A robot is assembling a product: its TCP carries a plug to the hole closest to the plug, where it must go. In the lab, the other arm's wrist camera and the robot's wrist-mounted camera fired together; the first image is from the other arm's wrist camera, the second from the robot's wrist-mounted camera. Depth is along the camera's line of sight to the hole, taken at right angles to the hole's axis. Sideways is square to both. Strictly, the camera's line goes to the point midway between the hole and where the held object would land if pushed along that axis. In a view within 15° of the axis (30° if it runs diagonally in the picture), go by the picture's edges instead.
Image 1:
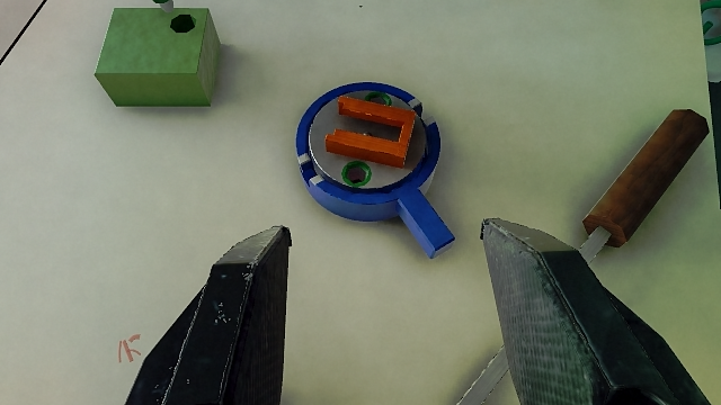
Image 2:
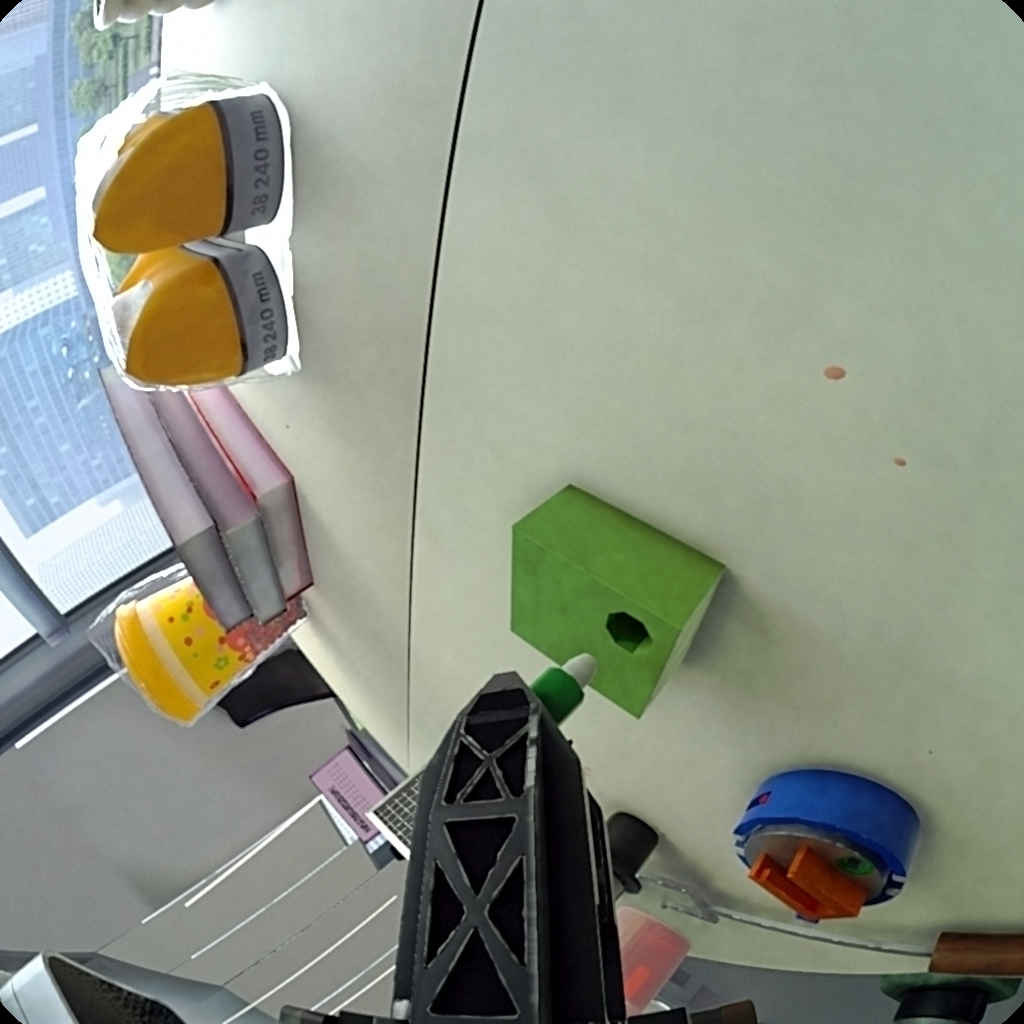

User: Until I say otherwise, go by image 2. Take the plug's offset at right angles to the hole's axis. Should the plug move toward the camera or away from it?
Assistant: toward
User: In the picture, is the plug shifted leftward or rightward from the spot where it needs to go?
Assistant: It's shifted leftward.
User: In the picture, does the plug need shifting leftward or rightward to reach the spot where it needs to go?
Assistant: It needs shifting rightward.
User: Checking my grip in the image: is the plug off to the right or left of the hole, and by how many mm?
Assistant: Left, 2.5 mm
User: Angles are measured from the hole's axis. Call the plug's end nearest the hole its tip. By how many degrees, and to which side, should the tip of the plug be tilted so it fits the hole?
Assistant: 2° to the left
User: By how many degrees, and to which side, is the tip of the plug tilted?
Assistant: 2° to the right
